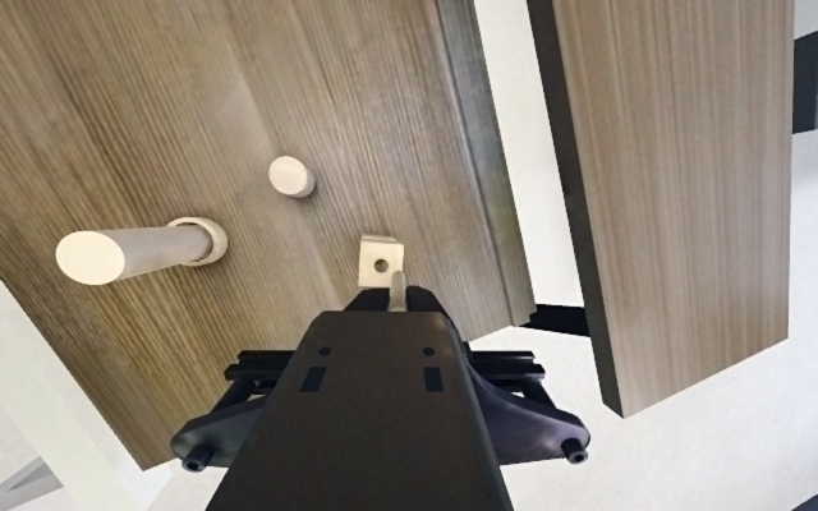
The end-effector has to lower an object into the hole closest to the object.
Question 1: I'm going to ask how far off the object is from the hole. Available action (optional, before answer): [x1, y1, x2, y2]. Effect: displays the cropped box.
[350, 200, 480, 330]
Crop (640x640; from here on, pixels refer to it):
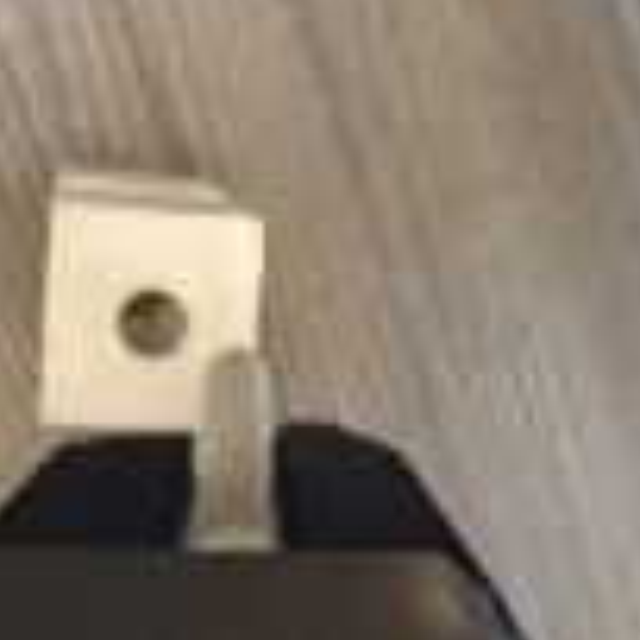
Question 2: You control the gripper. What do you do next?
Tilt the object's back end 9 degrees right and 8 degrees up in the image, pivoting on its leading end. Shift the object 9.8 mm left and 4.8 mm up in the image. Then push it straight in.
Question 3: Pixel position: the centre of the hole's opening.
(152, 324)
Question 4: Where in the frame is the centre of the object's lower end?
(236, 377)
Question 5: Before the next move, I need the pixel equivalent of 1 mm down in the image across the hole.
7.2
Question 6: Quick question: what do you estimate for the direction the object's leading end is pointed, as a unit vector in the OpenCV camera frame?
[-0.03, -0.29, 0.96]
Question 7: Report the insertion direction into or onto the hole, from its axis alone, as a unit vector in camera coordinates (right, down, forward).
[-0.19, -0.16, 0.97]
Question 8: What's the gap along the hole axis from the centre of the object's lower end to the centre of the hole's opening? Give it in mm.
Can't tell exactly when looking along the axis: about 2 to 20 mm. A side view would help.
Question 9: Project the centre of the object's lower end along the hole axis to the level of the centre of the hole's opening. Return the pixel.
(223, 356)
